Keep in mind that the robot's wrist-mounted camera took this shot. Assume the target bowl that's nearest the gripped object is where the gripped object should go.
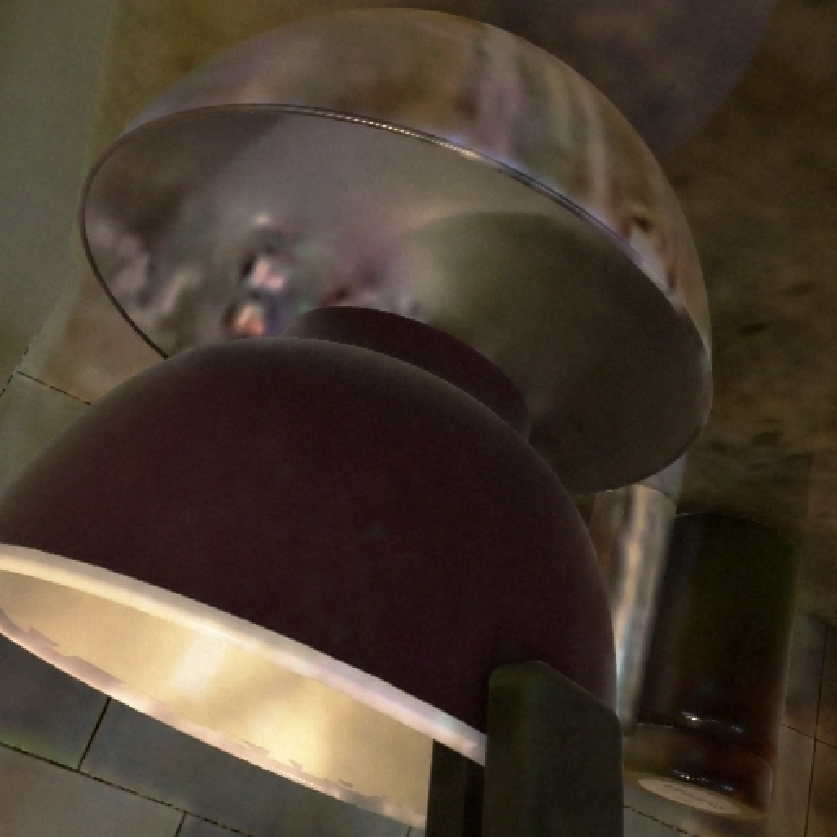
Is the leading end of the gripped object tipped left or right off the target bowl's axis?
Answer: Right
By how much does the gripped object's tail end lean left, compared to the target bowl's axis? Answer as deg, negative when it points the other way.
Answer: 3
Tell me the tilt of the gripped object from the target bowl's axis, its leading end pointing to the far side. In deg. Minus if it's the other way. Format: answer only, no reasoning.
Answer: 1
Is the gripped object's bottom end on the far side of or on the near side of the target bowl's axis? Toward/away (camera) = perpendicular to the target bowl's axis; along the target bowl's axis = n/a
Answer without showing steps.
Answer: Far side
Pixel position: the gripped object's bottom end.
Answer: [402, 389]
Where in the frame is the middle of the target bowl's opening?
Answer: [378, 348]
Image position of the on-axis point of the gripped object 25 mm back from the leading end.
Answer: [355, 500]
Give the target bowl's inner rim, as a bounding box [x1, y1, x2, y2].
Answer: [83, 115, 702, 495]
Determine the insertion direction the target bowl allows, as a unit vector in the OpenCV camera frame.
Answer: [0.31, -0.83, 0.46]
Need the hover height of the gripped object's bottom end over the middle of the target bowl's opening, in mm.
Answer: 3
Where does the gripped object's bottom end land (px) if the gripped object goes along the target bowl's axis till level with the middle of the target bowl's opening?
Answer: [407, 376]
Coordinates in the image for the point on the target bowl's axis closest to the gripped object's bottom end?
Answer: [373, 361]
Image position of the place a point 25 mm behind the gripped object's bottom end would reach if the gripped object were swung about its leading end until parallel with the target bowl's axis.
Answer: [362, 503]
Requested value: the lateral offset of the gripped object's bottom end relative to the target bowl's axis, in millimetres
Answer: 10
